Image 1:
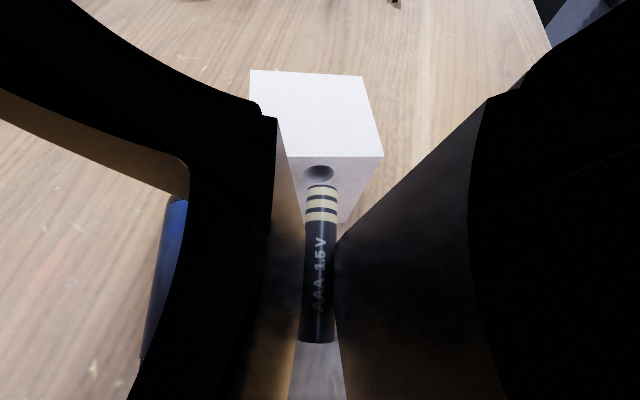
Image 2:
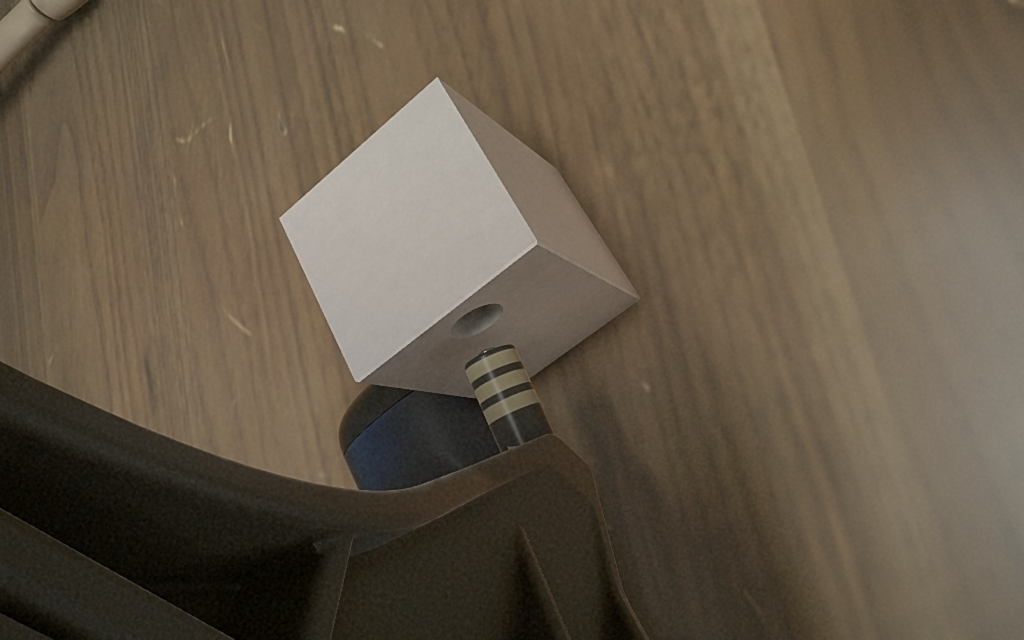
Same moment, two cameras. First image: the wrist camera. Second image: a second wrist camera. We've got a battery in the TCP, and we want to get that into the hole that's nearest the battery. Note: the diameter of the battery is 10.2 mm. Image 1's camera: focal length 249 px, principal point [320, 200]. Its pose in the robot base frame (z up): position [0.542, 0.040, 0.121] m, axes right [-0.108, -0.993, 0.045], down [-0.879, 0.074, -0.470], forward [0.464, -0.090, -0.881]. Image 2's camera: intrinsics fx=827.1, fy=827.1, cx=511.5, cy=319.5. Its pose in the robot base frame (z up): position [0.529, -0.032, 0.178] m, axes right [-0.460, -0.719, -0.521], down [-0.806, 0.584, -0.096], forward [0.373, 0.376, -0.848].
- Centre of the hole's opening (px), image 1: [318, 174]
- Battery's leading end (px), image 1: [322, 187]
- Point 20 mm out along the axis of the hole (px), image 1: [324, 226]
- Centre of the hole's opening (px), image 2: [476, 321]
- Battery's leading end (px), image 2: [486, 350]
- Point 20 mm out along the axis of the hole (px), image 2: [525, 409]
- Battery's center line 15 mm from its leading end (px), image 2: [519, 425]
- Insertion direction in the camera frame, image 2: [-0.46, -0.81, 0.37]
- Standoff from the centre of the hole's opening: 7.4 mm
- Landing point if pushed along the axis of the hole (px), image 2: [468, 318]
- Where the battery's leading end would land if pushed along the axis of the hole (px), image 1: [319, 169]

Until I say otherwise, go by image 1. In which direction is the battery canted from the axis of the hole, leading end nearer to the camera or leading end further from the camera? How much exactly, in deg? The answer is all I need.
Nearer, 5 deg

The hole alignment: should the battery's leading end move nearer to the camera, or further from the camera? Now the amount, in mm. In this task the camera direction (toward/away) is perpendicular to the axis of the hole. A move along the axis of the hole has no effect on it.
Further, 3.2 mm

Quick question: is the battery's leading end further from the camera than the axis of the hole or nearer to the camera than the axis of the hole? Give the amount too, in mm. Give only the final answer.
Nearer, 3.2 mm

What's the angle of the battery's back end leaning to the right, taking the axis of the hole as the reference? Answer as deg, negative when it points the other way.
-9

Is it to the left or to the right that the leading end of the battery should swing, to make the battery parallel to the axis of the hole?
Left

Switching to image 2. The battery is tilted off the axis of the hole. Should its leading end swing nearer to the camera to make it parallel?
No

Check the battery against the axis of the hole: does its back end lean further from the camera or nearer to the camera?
Further

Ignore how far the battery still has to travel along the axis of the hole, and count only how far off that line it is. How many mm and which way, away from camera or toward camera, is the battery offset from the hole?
3.1 mm toward the camera.

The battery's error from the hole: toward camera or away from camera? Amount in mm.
Toward camera, 3.1 mm.

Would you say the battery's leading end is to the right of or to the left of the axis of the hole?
Left
